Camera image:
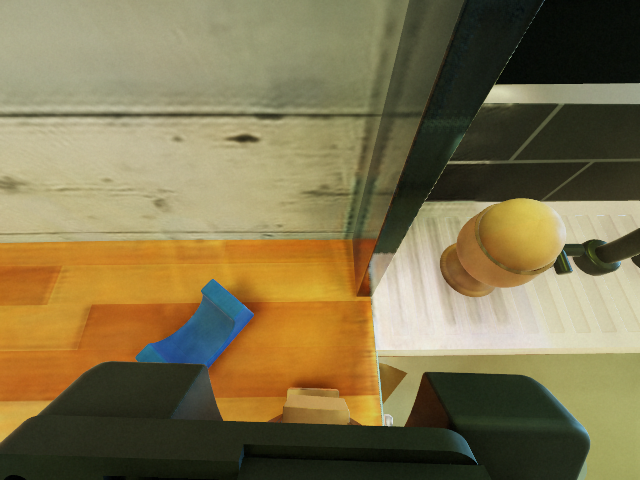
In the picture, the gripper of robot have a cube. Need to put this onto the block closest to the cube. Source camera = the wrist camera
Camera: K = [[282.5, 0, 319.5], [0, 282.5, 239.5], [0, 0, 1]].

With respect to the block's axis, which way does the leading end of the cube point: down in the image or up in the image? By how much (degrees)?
Hard to tell from this view: somewhere between 13° up and 16° down. I'd look again from closer, or from another side.
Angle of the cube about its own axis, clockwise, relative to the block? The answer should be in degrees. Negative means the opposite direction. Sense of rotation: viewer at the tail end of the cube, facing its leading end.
2
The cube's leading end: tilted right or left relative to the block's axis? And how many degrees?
Unclear from this view: probably between 22° left and 7° right. I'd look again from closer, or from another side.
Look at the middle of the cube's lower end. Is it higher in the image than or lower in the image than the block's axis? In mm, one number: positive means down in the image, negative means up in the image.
2
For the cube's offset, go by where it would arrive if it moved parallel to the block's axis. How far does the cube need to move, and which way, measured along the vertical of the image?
2 mm toward the top
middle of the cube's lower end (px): [314, 427]
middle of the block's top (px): [312, 419]
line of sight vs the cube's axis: 14°
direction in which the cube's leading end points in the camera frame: [-0.01, 0.33, 0.94]
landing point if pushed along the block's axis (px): [315, 423]
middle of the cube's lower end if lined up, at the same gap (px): [311, 422]
